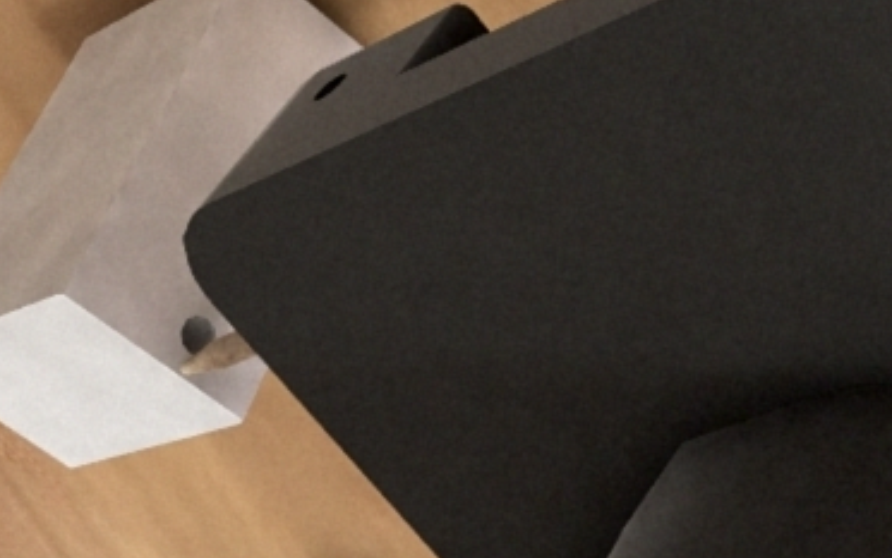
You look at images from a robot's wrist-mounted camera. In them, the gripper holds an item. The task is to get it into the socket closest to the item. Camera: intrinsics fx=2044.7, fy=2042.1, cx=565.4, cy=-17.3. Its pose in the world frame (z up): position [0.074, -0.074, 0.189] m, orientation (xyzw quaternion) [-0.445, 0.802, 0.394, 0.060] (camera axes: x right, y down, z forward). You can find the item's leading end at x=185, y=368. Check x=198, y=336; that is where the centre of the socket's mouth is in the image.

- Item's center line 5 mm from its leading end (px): x=209, y=358
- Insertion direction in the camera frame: [-0.67, 0.29, 0.69]
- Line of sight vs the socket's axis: 34°
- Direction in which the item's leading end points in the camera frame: [-0.73, 0.37, 0.57]
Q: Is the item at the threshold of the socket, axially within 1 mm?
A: Yes
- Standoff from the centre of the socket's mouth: 0 mm
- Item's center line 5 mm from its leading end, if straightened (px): x=206, y=362
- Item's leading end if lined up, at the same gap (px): x=199, y=335
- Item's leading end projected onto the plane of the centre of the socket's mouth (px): x=184, y=369
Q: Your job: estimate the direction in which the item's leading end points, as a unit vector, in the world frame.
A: [0.01, 0.99, 0.15]
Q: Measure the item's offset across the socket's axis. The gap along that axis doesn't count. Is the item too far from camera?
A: No
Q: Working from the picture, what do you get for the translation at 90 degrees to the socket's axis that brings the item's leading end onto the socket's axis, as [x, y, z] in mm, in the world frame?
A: [1.3, 0.0, -4.8]
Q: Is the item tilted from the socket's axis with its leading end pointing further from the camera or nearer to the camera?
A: Nearer
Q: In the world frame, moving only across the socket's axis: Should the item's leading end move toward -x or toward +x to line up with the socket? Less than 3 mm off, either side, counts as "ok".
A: ok
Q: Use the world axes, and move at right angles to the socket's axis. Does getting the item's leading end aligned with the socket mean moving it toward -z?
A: Yes
